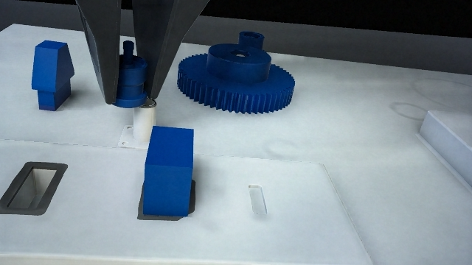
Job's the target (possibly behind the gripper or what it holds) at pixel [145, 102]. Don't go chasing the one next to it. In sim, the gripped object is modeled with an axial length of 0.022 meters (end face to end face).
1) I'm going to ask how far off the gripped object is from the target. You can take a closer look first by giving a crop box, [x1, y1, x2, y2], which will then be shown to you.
[70, 10, 180, 120]
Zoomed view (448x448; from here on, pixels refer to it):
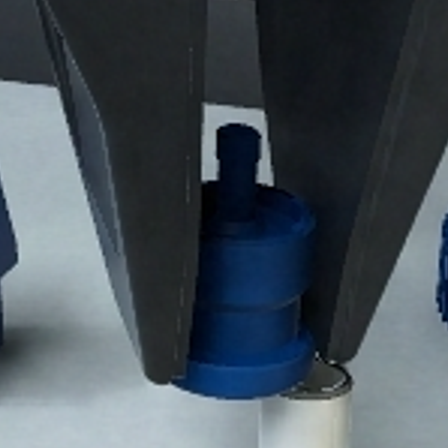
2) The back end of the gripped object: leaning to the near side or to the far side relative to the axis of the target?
near side
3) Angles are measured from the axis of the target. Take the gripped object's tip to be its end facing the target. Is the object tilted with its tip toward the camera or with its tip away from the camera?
It's tilted 4° with its tip away from the camera.
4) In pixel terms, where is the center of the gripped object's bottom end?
(232, 362)
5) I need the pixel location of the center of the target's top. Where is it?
(307, 375)
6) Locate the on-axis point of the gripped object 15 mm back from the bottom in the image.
(236, 208)
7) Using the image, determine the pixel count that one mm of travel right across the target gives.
11.1
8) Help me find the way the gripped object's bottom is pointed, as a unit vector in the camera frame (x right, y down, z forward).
[-0.16, 0.84, 0.52]
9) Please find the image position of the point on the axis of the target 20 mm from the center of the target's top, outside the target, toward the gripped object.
(315, 165)
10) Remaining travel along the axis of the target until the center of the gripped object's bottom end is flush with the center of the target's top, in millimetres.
1 mm
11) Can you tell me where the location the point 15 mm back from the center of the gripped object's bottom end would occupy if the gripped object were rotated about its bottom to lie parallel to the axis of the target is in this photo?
(234, 204)
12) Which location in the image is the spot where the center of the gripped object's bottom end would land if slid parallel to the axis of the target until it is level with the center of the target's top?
(232, 373)
